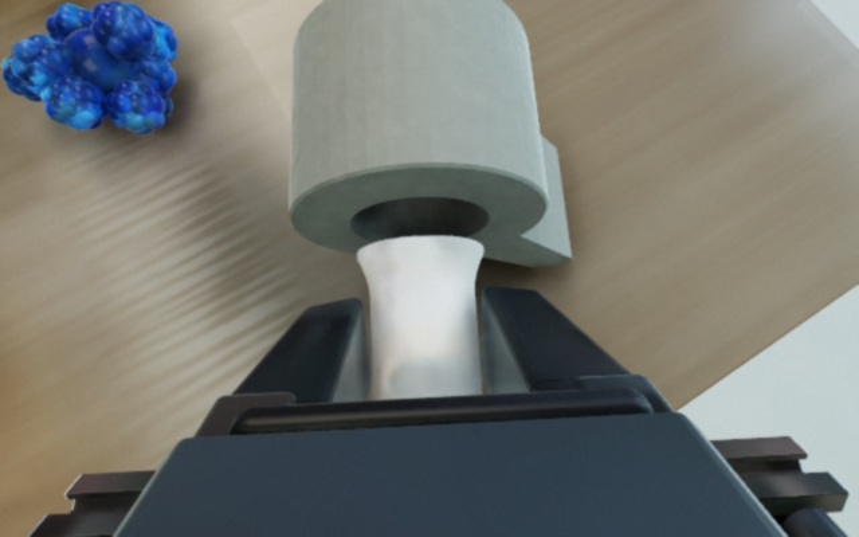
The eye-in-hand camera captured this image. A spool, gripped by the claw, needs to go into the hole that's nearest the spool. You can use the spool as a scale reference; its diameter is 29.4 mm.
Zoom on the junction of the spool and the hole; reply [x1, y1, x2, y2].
[310, 150, 580, 420]
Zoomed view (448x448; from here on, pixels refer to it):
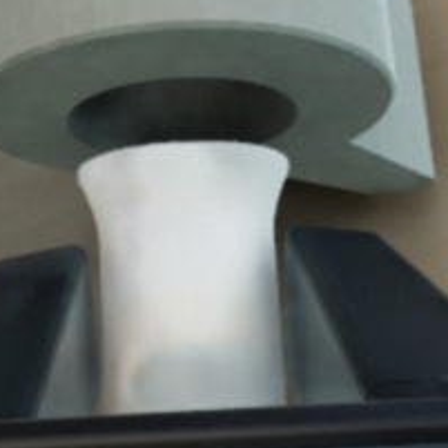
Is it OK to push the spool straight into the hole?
No. Swing the spool's back end 4 degrees towards the camera, pivoting on its leading end. Move the spool 1.8 mm towards the camera. Then guide it straight in.
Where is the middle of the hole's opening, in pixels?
(182, 123)
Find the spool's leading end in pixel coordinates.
(183, 167)
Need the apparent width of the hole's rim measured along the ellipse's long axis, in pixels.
231
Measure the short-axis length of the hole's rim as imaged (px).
80
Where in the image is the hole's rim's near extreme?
(180, 77)
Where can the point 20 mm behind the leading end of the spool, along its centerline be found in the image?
(190, 310)
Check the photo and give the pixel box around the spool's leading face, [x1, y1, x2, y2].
[77, 140, 287, 188]
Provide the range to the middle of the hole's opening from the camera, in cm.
10.4 cm
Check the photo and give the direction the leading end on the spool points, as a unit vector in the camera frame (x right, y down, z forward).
[-0.05, -0.98, 0.18]
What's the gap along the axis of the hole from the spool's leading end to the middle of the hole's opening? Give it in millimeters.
5.9 mm
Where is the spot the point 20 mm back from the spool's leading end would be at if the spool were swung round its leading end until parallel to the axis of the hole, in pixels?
(190, 310)
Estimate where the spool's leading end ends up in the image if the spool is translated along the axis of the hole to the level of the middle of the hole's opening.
(181, 127)
